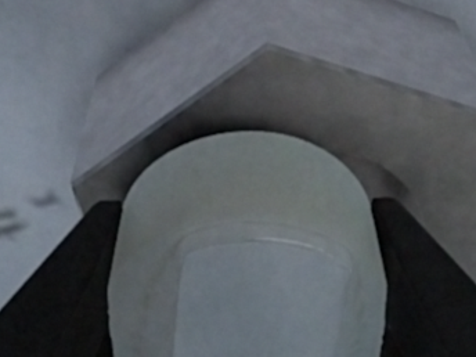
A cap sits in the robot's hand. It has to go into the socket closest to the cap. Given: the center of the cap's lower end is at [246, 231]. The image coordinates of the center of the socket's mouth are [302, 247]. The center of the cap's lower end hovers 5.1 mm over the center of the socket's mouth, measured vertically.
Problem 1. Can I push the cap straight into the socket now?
No. Move the cap 7.1 mm to the right and 8.4 mm away from the viewer. Then guide it straight in.
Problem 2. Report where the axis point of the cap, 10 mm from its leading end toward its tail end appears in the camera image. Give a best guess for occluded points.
[247, 295]
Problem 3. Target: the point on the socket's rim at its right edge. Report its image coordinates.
[425, 237]
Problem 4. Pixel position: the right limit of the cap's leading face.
[372, 222]
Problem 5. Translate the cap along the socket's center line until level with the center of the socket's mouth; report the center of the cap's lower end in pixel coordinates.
[245, 203]
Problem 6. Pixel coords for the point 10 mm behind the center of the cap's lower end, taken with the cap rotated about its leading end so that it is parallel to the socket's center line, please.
[248, 293]
